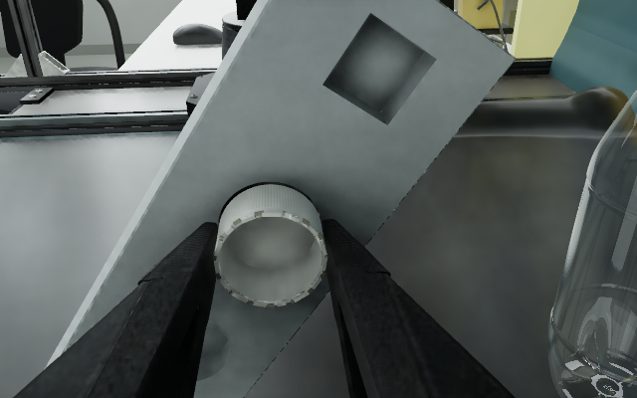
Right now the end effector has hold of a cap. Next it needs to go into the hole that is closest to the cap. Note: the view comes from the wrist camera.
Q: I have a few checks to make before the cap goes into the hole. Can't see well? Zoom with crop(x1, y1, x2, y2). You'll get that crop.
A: crop(180, 130, 350, 300)
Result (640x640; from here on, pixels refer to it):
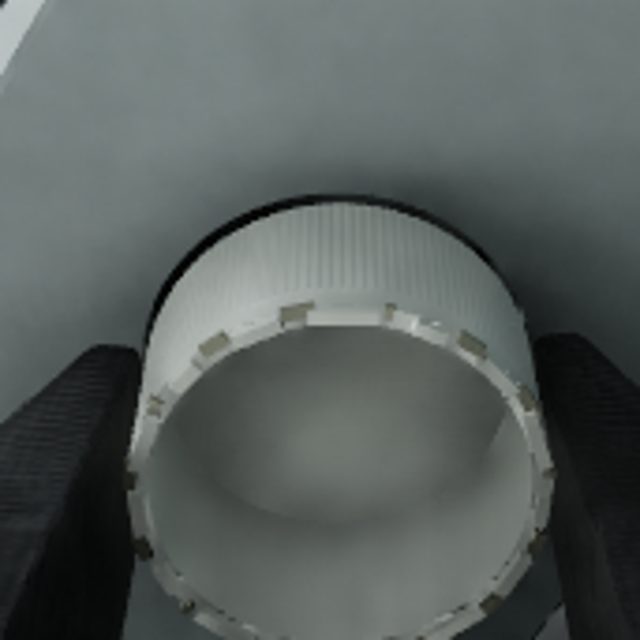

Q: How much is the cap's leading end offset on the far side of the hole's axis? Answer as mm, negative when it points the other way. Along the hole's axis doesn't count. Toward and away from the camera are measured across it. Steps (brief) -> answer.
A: Leading end at (339, 365), hole at (337, 365)
Gap along the axis ≈ 2.6 mm
Pushed straight in, it lands at (339, 347)
Its miss has a component of 17.4 px toward the camera
Scale that way ≈ 10.72 px/mm
Offset = 17.4 / 10.72 = 1.6 mm
So: -1.6
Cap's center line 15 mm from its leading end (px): (341, 470)
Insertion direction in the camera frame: [-0.08, -0.48, 0.87]
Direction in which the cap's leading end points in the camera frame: [-0.09, -0.46, 0.88]
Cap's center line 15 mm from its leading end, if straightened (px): (341, 473)
